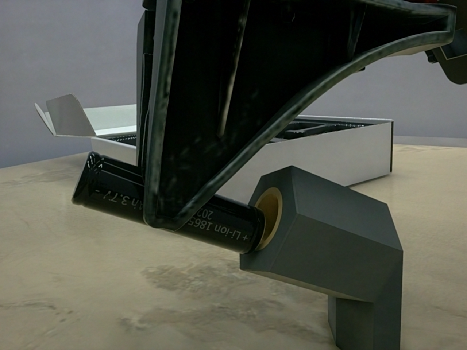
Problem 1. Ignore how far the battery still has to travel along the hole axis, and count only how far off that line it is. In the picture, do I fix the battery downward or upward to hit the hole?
Fix it upward in the picture.

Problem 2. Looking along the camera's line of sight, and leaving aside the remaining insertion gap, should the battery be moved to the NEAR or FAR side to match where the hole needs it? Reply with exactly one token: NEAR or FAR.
NEAR

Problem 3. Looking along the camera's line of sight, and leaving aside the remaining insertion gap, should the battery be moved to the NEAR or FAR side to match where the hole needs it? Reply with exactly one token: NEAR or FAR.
NEAR
